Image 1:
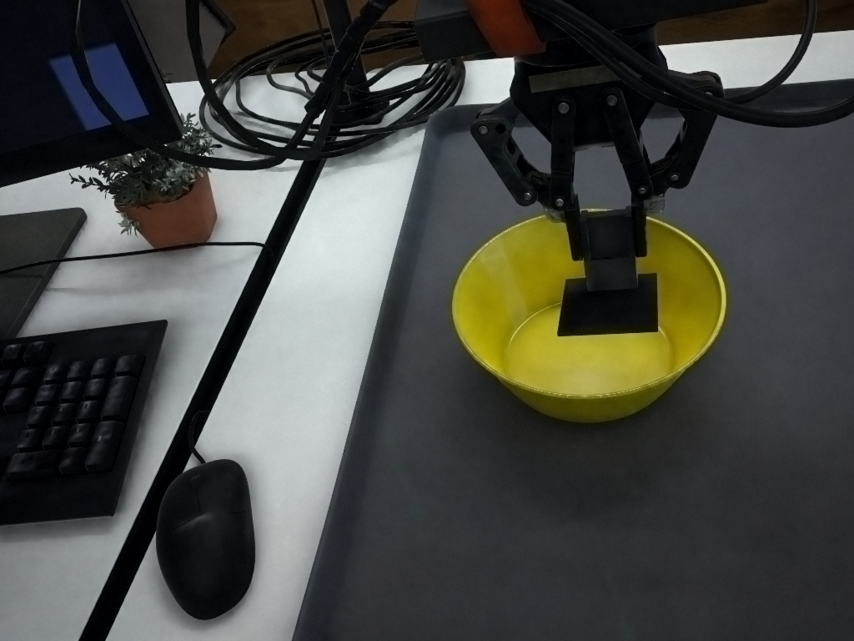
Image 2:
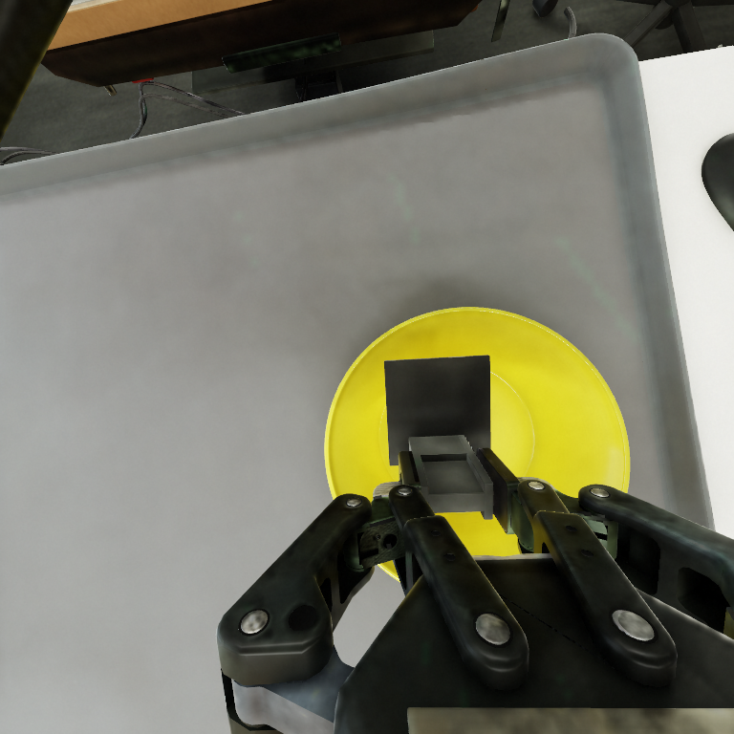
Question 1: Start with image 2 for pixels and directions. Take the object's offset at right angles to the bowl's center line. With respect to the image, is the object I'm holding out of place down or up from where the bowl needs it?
up

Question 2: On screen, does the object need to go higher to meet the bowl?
No

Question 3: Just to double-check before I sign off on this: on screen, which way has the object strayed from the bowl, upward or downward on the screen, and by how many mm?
Upward, 27 mm

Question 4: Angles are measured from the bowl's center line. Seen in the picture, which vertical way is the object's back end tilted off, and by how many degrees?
Down, 16°

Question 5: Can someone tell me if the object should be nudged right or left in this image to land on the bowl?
It should be nudged right.

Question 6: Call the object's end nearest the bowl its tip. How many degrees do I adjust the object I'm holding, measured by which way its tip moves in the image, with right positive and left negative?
6°

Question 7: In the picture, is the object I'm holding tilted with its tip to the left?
Yes
